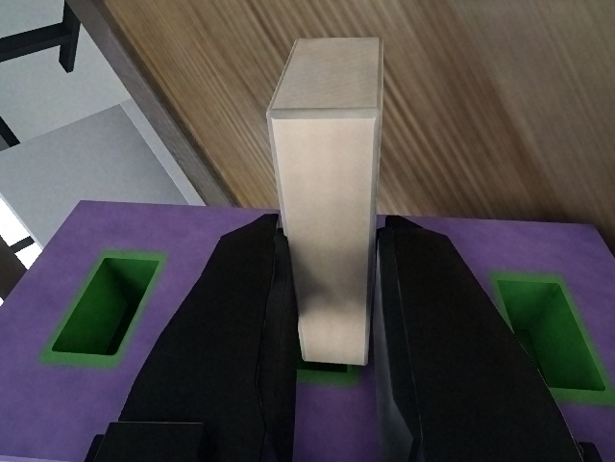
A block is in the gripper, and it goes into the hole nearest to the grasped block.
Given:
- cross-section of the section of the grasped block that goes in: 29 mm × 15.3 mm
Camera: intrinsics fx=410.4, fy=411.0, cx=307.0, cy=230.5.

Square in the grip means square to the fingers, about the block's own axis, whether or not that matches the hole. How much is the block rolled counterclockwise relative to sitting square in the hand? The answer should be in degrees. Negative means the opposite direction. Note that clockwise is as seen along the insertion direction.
-4.7

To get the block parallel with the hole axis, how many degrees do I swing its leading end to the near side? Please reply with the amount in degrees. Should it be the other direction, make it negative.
-1.3

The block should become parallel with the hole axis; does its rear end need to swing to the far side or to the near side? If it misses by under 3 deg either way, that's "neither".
neither

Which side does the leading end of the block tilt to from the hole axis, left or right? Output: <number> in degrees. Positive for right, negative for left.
+3.6

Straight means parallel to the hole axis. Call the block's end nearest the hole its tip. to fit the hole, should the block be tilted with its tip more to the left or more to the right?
left

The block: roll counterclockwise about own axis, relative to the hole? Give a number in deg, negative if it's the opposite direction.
-2.5

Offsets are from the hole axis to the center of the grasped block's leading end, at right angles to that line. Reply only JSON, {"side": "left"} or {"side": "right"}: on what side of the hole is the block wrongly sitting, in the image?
{"side": "right"}
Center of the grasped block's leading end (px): (339, 312)
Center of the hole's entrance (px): (320, 315)
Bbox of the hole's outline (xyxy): [281, 268, 353, 373]
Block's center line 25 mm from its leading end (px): (337, 239)
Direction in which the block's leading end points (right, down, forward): [0.07, 0.74, 0.67]
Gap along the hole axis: 1.3 mm
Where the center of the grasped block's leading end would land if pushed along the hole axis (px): (338, 315)
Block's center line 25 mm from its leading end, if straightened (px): (344, 242)
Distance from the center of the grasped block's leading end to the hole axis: 4.6 mm
